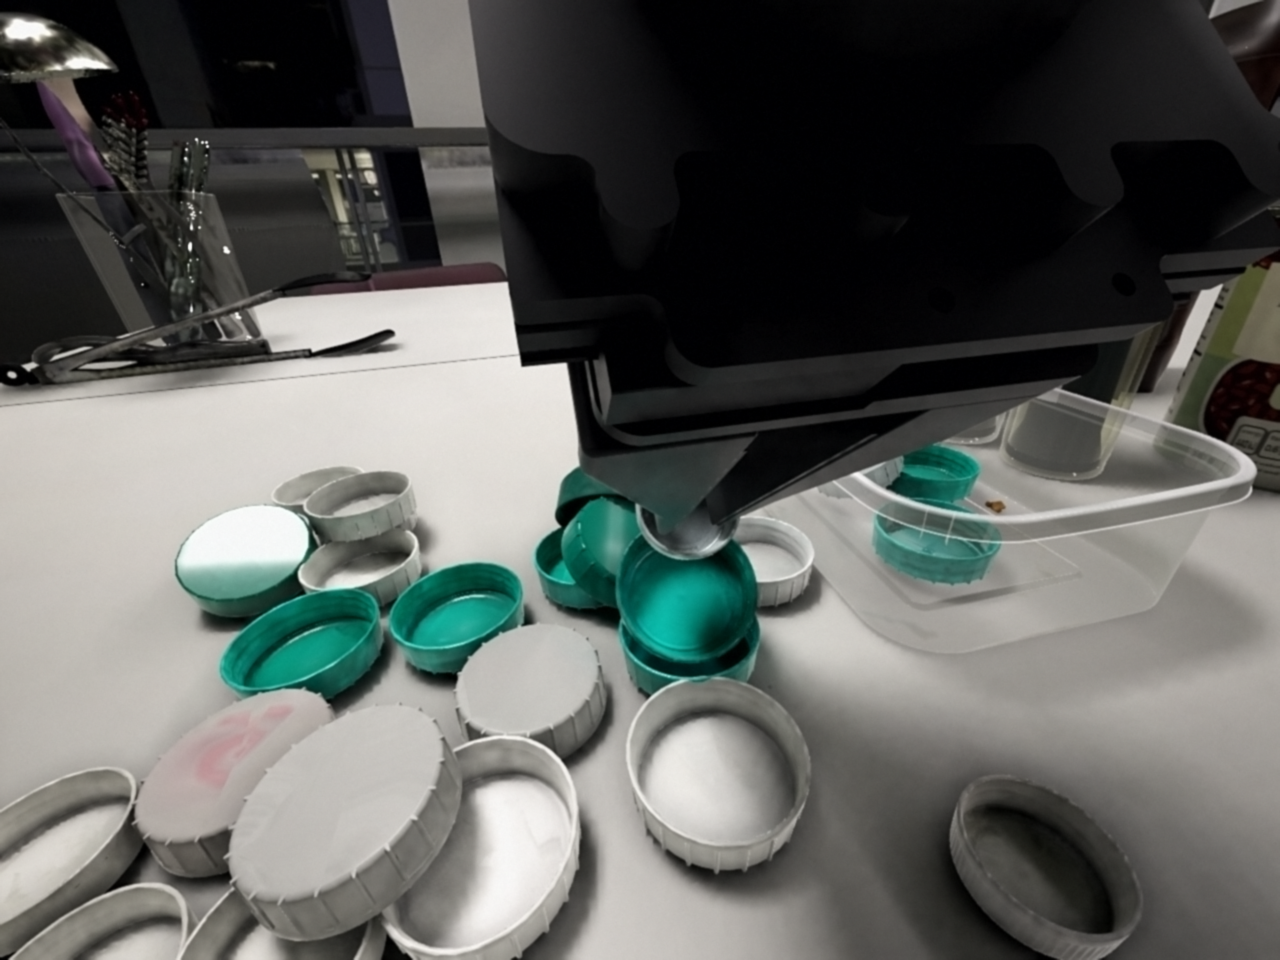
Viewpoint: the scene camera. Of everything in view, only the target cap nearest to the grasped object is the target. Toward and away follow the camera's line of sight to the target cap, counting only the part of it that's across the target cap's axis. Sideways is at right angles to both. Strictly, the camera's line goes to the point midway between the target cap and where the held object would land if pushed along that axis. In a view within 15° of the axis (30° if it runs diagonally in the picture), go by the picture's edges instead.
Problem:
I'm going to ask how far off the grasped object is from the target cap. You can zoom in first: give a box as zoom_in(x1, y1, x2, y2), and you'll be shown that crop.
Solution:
zoom_in(530, 450, 880, 800)
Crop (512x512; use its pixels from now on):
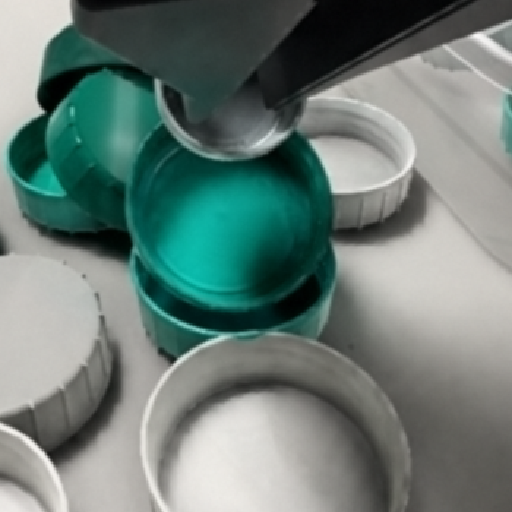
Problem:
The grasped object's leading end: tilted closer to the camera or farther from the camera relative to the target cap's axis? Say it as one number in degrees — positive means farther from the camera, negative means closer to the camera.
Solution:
7
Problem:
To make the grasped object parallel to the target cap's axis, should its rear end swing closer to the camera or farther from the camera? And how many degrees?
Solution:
7 deg farther
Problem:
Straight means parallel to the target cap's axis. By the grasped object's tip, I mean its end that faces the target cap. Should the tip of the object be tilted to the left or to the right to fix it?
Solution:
The tip should be tilted to the right.
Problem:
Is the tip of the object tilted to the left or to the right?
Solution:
The tip is tilted to the left.
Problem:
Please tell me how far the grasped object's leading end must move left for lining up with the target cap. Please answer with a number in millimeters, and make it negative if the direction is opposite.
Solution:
-9.9
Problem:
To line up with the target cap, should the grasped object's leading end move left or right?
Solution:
Right
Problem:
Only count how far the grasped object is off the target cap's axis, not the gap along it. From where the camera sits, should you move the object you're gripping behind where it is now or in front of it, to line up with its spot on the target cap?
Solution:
In front
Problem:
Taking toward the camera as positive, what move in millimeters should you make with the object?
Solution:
14.5 mm
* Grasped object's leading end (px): (222, 93)
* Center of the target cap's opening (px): (230, 197)
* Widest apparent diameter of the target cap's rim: 205 px
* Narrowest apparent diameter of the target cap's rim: 191 px
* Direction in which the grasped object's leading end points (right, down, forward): [-0.10, 0.30, 0.95]
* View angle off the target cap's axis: 18 deg
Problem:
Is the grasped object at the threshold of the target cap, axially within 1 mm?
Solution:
No
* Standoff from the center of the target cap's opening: 10.7 mm
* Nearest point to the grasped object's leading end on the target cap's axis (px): (239, 182)
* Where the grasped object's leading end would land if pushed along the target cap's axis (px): (214, 113)
